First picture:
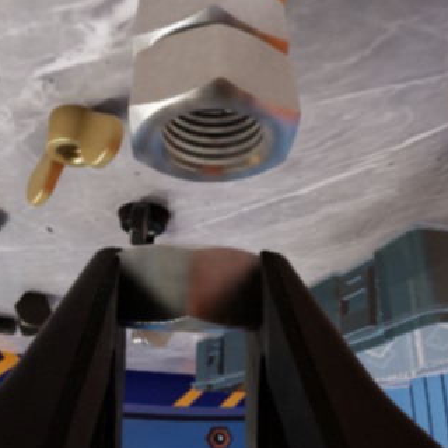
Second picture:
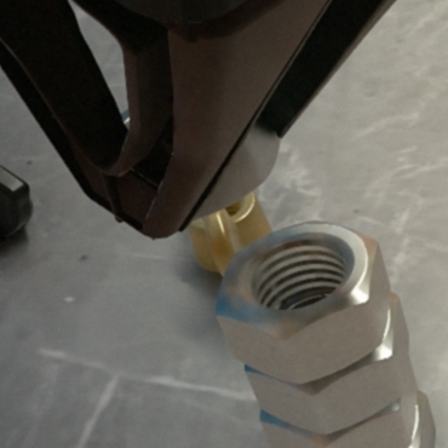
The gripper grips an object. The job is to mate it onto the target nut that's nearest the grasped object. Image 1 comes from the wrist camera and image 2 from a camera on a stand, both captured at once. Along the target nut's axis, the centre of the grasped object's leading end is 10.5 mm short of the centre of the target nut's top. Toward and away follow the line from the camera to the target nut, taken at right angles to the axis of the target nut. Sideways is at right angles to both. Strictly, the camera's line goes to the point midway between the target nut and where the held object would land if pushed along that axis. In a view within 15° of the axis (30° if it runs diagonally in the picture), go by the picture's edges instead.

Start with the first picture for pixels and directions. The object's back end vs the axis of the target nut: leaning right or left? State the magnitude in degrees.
Left, 1 deg
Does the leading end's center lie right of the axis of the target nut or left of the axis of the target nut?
Left
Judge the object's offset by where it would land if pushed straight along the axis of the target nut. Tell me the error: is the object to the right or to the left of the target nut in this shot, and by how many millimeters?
To the left, 2.9 millimeters
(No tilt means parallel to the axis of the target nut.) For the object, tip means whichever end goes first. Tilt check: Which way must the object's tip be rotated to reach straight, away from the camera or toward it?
The tip must be rotated 10° away from the camera.
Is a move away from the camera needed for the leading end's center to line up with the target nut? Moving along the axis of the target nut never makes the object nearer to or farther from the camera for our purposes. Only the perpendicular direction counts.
No
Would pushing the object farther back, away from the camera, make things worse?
Yes
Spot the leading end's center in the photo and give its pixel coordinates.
(190, 257)
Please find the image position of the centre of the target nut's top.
(211, 145)
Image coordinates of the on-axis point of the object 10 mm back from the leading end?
(188, 319)
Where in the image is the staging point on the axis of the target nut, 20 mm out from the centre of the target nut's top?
(211, 283)
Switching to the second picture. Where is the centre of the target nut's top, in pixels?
(298, 269)
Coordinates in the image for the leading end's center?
(205, 181)
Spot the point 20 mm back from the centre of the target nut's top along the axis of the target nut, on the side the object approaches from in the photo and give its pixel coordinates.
(263, 166)
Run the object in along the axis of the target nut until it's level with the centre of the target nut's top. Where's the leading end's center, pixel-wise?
(224, 232)
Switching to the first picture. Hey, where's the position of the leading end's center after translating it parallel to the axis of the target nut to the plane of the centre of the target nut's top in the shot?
(191, 199)
